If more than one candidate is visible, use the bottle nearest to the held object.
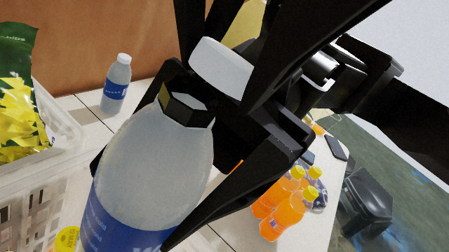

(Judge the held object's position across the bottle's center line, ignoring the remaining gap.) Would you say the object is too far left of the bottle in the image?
No
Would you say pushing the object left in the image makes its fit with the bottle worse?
No
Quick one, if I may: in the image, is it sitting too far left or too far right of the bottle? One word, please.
right
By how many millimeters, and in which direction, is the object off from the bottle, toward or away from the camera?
8 mm away from the camera
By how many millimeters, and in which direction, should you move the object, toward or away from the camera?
8 mm toward the camera
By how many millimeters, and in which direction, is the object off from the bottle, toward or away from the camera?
8 mm away from the camera
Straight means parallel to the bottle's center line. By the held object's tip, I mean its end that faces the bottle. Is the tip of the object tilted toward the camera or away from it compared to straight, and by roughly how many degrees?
Toward the camera, 13.0°
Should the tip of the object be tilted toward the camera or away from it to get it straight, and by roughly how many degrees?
Away from the camera, 13.0°
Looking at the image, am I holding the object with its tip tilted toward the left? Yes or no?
Yes
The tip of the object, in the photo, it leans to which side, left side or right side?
left
